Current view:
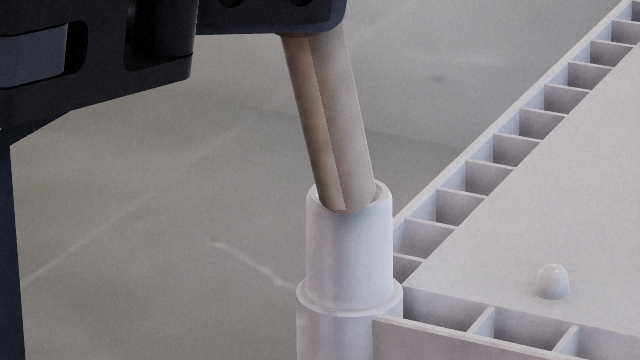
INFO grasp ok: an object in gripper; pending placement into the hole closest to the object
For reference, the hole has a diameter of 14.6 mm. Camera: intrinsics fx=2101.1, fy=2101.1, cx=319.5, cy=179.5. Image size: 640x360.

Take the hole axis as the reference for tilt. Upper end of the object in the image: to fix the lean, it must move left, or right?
right
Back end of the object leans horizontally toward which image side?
Left
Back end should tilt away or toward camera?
away
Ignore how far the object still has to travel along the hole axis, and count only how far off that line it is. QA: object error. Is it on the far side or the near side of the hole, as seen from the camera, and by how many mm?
Near side, 10.4 mm
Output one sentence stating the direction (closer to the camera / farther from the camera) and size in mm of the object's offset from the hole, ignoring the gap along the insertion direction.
The object is 10.4 mm closer to the camera.
